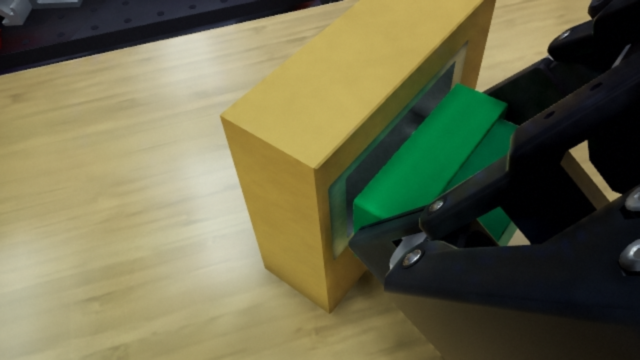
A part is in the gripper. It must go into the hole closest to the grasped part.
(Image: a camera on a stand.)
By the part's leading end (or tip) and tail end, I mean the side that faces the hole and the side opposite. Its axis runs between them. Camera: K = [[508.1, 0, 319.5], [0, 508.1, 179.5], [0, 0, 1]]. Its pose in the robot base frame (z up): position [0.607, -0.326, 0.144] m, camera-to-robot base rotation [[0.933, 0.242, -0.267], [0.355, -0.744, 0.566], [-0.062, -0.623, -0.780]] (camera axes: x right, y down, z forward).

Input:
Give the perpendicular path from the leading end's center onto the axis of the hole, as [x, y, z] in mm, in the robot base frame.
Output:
[0.7, 2.3, 5.5]
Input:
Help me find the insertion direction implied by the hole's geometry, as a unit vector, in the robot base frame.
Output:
[-0.95, 0.30, 0.00]
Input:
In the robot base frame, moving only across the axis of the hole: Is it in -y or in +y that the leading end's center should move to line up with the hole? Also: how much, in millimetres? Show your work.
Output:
Move down in the image ≈ -5.3 mm, along [-0.24, -0.75, -0.61]
Move away from the camera ≈ -2.9 mm, along [0.18, 0.59, -0.79]
y: -5.3 × -0.75 + -2.9 × 0.59 = 2.3 mm
=> 2.3 mm +y
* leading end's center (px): (406, 167)
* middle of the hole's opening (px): (402, 148)
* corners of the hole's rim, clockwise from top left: (456, 59), (443, 126), (347, 238), (345, 178)
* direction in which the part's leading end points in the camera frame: [-0.79, -0.44, 0.42]
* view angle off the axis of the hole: 71°
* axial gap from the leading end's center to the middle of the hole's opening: 3.6 mm
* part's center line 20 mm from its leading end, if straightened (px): (459, 194)
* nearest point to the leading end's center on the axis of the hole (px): (411, 152)
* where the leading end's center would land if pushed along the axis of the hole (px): (397, 163)
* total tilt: 1°
